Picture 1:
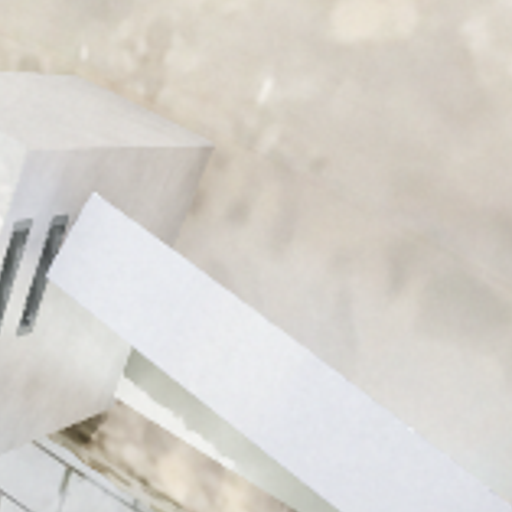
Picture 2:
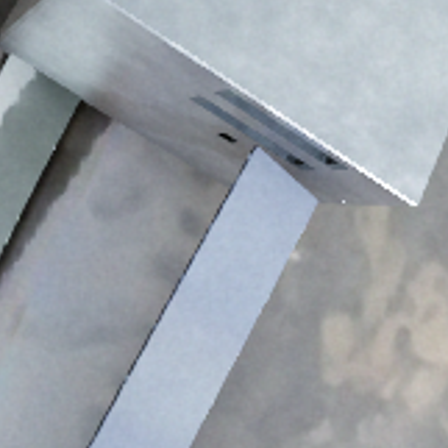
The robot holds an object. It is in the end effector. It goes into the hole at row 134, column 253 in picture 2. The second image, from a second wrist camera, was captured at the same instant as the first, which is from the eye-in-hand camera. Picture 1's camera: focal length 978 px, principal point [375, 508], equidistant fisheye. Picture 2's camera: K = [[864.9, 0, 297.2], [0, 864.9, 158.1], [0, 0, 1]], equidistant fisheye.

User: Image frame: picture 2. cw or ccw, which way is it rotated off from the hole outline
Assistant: cw

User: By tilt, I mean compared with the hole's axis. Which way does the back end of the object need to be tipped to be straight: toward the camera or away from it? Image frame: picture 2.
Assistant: The back end needs to be tipped away from the camera.

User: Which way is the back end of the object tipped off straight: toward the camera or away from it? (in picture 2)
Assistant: The back end is tipped toward the camera.

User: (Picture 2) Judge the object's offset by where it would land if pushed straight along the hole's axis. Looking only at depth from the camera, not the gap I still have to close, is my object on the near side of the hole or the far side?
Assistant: It's on the far side.

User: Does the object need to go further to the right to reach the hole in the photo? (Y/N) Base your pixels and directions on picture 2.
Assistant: N

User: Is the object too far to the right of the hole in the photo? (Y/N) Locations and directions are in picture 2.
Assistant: Y

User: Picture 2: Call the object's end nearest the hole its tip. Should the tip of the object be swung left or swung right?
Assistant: It should be swung left.

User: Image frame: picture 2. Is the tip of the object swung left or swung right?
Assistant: It's swung right.
